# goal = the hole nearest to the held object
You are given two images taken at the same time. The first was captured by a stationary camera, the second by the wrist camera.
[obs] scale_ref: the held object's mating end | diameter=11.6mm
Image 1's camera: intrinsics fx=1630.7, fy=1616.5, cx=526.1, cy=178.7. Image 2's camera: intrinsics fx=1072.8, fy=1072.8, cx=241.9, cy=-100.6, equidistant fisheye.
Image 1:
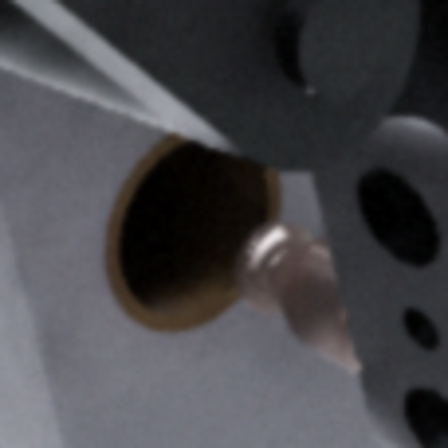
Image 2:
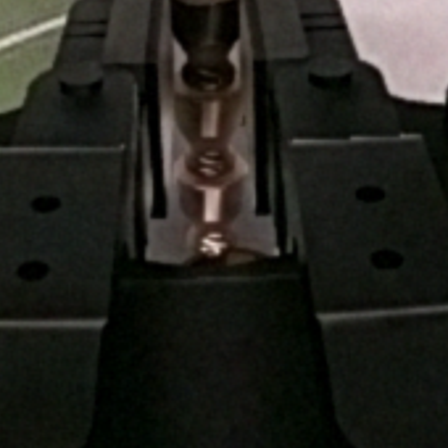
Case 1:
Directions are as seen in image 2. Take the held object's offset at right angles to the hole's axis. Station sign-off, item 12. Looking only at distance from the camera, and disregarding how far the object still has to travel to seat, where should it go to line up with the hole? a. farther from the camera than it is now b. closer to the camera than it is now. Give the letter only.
b

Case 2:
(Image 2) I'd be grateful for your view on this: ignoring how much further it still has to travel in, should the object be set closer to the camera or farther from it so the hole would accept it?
closer

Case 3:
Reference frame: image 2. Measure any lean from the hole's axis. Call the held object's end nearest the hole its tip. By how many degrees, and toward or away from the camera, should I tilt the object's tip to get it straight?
3 degrees, toward the camera.

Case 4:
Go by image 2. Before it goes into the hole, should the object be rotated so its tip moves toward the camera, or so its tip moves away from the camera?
It should be rotated so its tip moves toward the camera.

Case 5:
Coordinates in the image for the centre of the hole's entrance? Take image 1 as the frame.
[197, 227]

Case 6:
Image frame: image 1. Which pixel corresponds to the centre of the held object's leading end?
[266, 263]

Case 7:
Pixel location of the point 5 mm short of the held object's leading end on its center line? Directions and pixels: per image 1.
[304, 278]

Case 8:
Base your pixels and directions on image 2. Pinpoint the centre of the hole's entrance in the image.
[229, 281]

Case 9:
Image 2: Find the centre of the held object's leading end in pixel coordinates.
[213, 243]

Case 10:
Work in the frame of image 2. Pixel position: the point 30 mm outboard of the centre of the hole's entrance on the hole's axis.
[222, 126]

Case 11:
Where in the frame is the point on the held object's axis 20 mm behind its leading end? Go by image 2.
[209, 144]

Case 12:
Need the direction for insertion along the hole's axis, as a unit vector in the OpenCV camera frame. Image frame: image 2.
[0.03, 0.96, 0.29]

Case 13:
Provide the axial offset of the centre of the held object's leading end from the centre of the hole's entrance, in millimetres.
6 mm

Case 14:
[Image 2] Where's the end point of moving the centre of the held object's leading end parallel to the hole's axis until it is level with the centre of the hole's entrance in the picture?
[214, 270]

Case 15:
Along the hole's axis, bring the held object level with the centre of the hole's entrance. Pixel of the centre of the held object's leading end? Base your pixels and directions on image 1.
[225, 245]

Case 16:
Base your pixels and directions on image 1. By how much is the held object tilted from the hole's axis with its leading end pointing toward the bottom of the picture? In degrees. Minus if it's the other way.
2
